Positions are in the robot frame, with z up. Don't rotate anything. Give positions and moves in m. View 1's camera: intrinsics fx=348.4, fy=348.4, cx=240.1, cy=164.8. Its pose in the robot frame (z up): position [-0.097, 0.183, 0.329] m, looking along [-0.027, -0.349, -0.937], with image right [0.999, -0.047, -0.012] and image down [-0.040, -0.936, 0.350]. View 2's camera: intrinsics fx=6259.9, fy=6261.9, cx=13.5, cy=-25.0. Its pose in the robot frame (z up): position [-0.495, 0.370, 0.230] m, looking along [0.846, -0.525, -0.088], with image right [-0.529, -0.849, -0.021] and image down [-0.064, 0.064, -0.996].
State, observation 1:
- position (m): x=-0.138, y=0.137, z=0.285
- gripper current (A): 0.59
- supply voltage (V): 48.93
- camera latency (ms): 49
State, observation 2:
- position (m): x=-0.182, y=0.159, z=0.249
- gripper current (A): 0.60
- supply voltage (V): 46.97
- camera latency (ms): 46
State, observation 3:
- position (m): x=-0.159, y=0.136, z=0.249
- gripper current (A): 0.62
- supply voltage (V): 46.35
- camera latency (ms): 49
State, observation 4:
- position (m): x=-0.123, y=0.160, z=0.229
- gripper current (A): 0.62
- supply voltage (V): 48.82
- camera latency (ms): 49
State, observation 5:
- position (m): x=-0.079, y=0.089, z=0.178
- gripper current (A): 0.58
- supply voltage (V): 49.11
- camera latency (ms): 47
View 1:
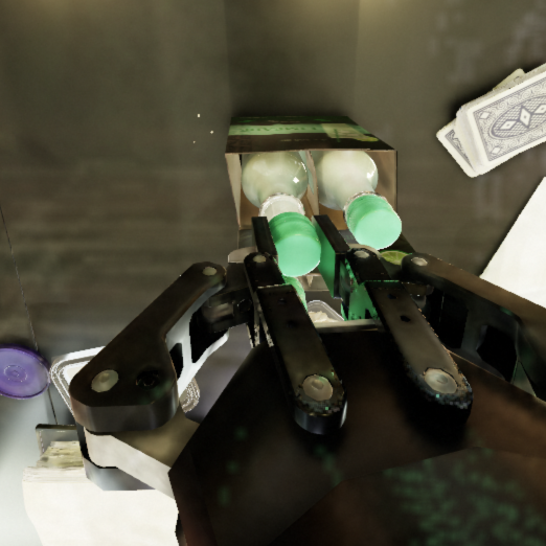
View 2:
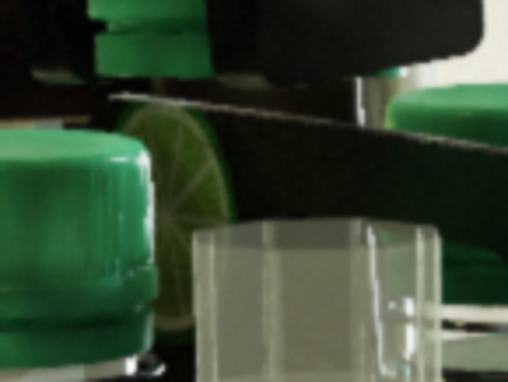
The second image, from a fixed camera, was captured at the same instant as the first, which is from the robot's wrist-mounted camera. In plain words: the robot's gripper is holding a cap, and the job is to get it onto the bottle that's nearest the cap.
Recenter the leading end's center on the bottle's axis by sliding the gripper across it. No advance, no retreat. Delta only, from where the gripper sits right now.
x=-0.001, y=-0.006, z=0.000
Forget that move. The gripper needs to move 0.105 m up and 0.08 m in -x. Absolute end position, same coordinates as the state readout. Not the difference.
x=-0.159, y=0.089, z=0.283
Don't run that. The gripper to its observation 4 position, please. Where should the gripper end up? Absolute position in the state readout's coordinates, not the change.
x=-0.123, y=0.160, z=0.229
